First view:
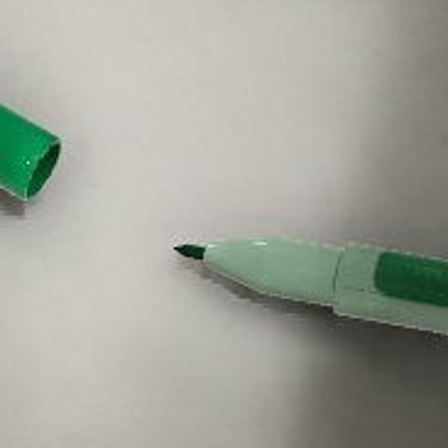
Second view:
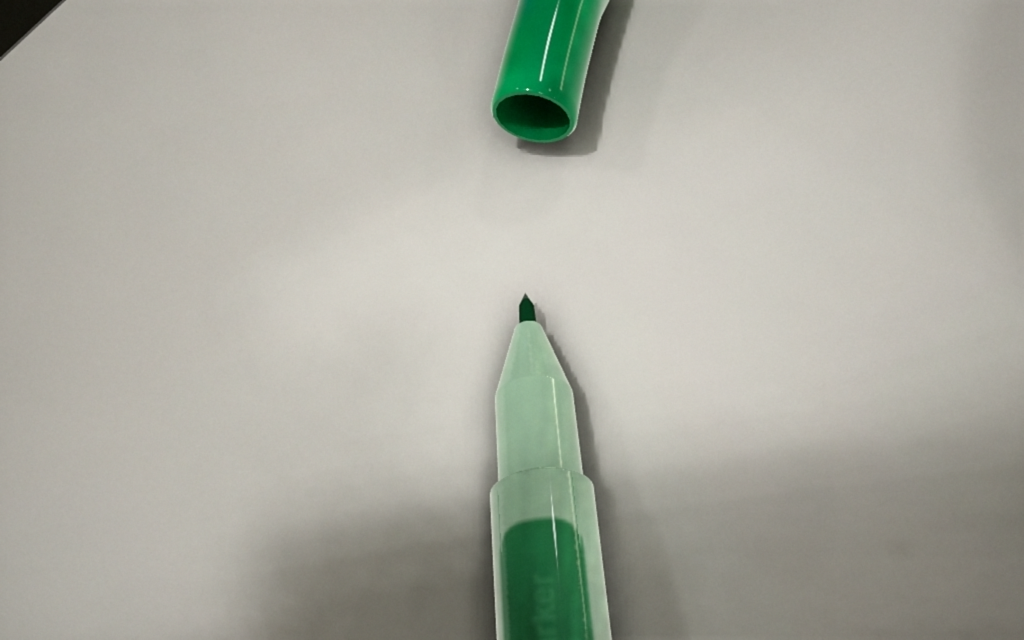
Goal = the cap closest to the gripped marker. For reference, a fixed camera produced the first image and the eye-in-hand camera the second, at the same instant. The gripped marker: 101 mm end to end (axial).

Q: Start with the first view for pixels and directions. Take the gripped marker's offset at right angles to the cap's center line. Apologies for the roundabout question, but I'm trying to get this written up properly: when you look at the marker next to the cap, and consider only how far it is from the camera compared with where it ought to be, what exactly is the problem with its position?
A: It's too far from the camera
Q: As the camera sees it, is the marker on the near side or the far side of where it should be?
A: the far side
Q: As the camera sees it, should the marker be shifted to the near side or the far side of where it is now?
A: the near side
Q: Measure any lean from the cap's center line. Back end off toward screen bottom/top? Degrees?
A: Toward screen top, 20°
